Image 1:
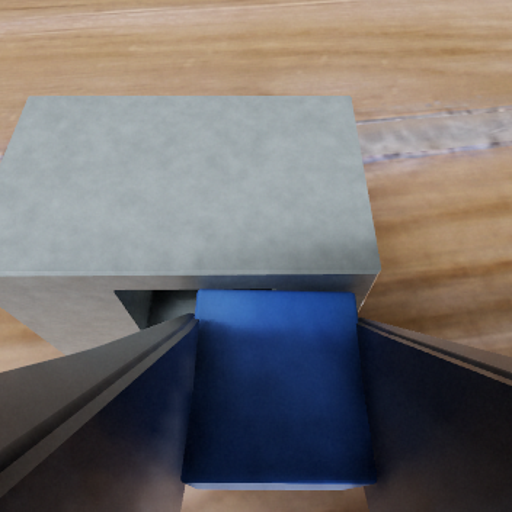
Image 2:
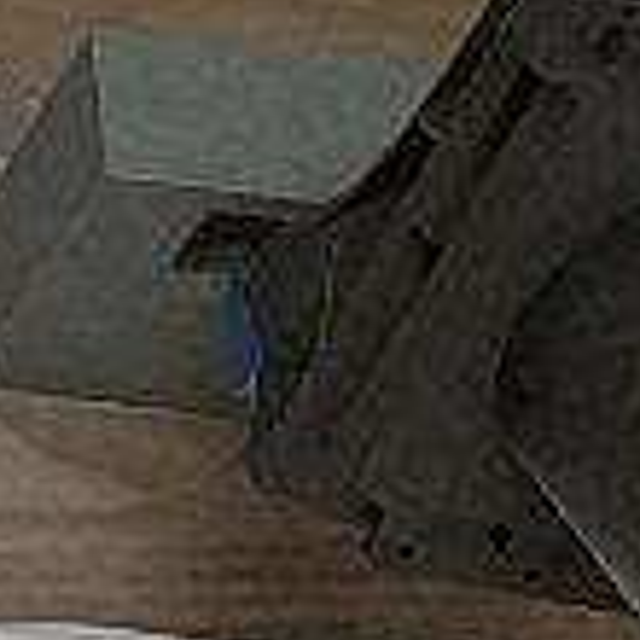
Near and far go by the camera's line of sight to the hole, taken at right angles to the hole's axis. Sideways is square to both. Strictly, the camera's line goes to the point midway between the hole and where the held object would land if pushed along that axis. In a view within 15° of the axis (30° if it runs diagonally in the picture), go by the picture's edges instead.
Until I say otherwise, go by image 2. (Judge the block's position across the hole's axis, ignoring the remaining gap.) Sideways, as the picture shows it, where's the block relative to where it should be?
Too far right
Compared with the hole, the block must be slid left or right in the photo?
Left
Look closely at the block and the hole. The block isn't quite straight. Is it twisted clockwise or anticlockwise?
clockwise
